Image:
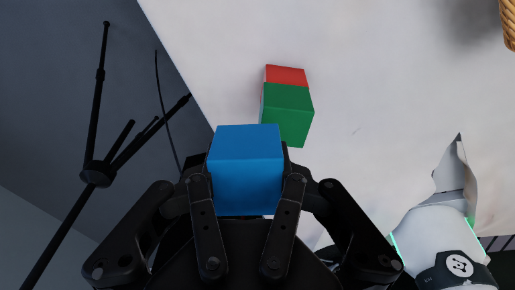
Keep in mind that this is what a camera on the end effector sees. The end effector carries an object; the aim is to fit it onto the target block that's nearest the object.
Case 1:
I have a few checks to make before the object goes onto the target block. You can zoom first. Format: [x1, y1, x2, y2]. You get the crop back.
[110, 30, 330, 250]
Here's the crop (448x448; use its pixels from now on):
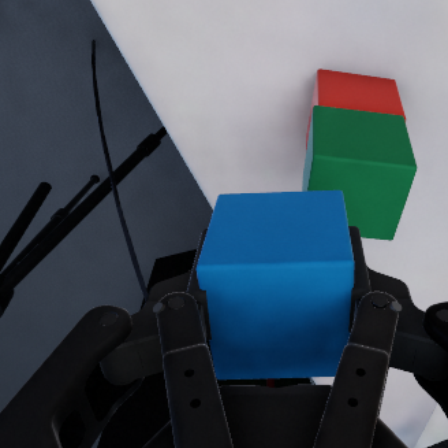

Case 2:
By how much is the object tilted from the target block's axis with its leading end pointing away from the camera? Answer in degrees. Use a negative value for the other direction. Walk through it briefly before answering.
If it were straight, the object would be seen about 44° from end-on
It's seen about 33° from end-on
Its rear end leans 44 - 33 = 11° nearer to the camera, so its leading end points further from the camera
Answer: 11

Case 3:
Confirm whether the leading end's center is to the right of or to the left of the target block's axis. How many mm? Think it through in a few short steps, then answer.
Leading end at x=283, y=244, target block at x=356, y=202
Gap along the axis ≈ 44.9 mm
Pushed straight on, it lands at x=286, y=179
Its miss has a component of 68.9 px to the left
Scale that way ≈ 2.04 px/mm
Offset = 68.9 / 2.04 = 33.8 mm
Answer: Left, 33.8 mm

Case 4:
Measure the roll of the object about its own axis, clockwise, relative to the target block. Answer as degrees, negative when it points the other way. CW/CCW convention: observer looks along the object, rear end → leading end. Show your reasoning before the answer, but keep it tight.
Across its leading end, its midline runs from x=225, y=246 to x=342, y=243
Matched to the target block, that would run from x=224, y=238 to x=341, y=250
So it's rolled about 9° anticlockwise
Answer: -9

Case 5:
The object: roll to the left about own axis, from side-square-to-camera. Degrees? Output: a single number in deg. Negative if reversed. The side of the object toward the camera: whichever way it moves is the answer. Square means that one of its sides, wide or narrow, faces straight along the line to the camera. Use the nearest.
6

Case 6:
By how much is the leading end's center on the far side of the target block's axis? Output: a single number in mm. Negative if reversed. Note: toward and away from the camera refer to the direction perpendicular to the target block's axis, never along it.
-15.9

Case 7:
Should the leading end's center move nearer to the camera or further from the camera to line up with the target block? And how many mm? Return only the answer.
Further, 15.9 mm
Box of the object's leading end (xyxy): [217, 188, 342, 294]
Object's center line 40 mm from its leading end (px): x=280, y=308
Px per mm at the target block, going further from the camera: 1.6
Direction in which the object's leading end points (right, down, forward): [0.00, -0.53, 0.85]
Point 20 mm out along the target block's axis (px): x=359, y=229
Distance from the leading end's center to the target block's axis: 37.3 mm
